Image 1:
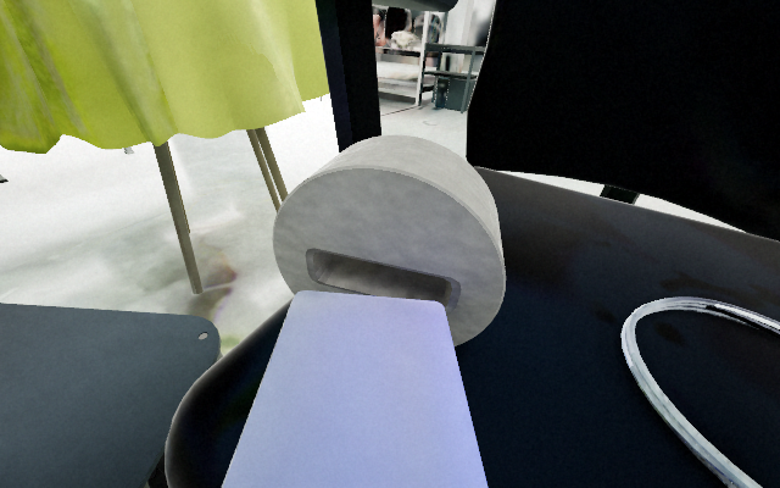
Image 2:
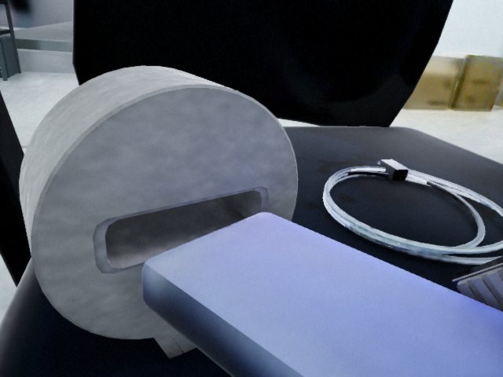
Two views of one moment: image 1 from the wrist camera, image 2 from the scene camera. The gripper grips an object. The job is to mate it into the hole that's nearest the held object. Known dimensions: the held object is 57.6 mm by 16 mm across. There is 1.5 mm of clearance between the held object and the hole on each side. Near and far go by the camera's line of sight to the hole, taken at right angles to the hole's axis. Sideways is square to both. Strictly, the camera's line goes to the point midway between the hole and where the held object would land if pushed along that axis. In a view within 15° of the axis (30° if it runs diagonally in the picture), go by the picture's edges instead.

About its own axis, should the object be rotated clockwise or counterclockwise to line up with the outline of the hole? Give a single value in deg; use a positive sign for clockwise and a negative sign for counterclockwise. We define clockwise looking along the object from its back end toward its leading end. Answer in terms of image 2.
-4
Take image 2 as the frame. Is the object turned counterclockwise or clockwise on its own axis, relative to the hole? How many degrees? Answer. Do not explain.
clockwise, 4°
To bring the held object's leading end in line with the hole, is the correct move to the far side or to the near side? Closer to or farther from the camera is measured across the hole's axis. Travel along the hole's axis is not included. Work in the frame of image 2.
near side
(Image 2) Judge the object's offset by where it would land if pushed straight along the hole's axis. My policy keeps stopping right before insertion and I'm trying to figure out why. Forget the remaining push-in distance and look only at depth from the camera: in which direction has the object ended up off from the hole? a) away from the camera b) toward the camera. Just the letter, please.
a
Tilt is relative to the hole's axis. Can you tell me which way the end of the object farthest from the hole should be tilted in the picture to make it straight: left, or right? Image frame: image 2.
Left
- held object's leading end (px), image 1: [370, 306]
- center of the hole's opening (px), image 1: [379, 281]
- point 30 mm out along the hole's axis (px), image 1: [354, 340]
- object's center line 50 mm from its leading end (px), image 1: [361, 461]
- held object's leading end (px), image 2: [210, 248]
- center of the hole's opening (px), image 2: [193, 226]
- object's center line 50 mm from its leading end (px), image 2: [345, 324]
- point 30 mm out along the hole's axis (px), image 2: [237, 273]
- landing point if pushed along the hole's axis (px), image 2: [193, 229]
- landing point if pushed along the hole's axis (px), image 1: [379, 283]
